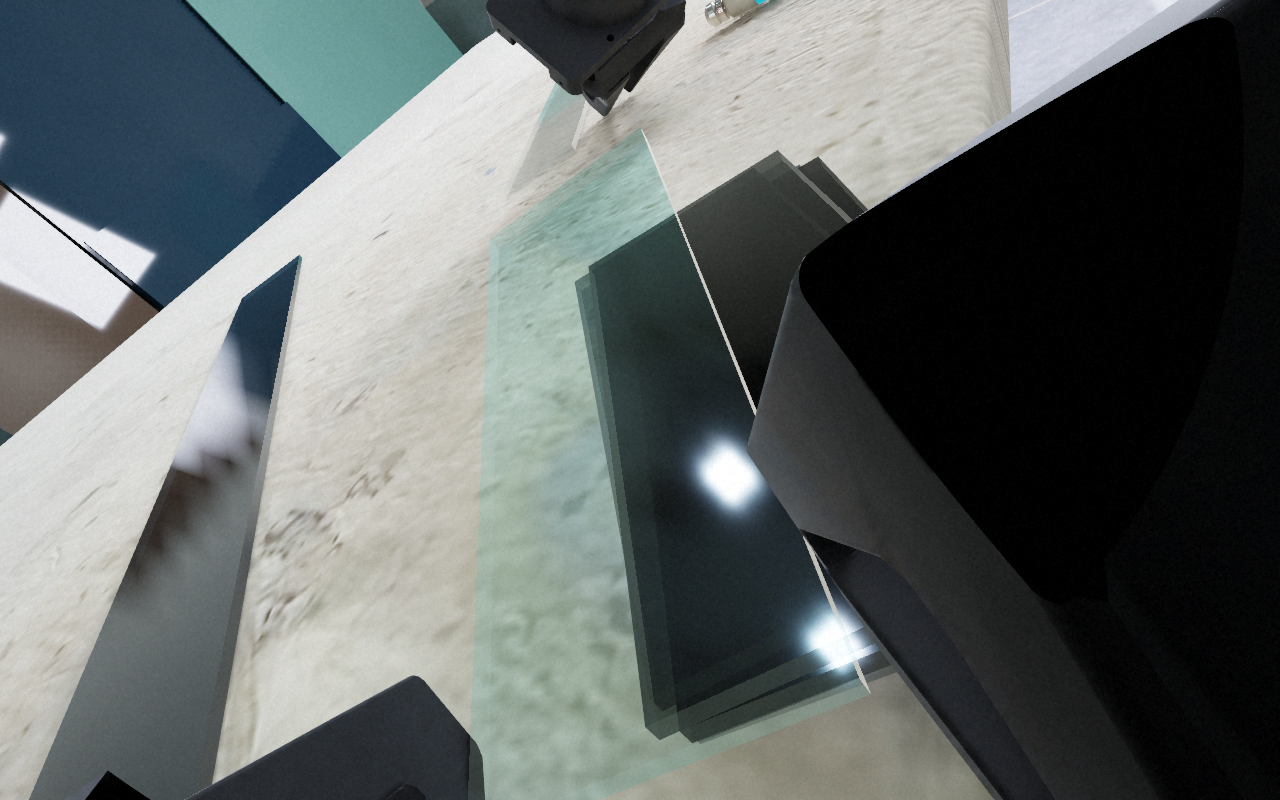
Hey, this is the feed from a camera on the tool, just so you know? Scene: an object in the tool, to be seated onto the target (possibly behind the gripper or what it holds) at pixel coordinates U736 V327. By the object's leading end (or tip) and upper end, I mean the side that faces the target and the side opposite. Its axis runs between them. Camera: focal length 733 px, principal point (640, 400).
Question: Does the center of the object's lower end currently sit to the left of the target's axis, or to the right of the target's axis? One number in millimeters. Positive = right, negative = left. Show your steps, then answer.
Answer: Leading end at (598, 354), target at (736, 327)
Gap along the axis ≈ 13.6 mm
Pushed straight on, it lands at (634, 402)
Its miss has a component of 126.8 px left
Scale that way ≈ 4.91 px/mm
Offset = 126.8 / 4.91 = 25.8 mm
Final answer: -25.8

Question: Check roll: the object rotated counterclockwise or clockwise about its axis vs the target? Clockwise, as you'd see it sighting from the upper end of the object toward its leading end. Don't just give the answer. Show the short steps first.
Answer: Across its leading end, its midline runs from (495, 410) to (709, 294)
Matched to the target, that would run from (495, 412) to (708, 291)
So it's rolled about 2° clockwise
Final answer: clockwise

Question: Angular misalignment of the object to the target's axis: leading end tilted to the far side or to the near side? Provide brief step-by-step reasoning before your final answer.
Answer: Leading end at (598, 354)
10 mm back along its center line: (571, 318)
If it were straight, that would be at (570, 315)
The difference has a component of 2.7 px to the near side
At about 2.07 px/mm, that's 2.7 / 2.07 = 1.3 mm
Its upper end leans asin(1.3 / 10) = 7° that way, so its leading end points to the far side
Final answer: far side

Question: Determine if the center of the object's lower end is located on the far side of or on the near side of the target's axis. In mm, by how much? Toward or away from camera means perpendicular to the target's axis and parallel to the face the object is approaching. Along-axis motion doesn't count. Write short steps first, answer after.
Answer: Leading end at (598, 354), target at (736, 327)
Gap along the axis ≈ 13.6 mm
Pushed straight on, it lands at (634, 402)
Its miss has a component of 6.3 px to the near side
Scale that way ≈ 2.45 px/mm
Offset = 6.3 / 2.45 = 2.6 mm
Final answer: near side, 2.6 mm

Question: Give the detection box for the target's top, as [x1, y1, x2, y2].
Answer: [587, 148, 1155, 732]

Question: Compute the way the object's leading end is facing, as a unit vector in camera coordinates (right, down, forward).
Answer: [0.48, 0.63, 0.61]

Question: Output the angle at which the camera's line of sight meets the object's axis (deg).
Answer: 57°
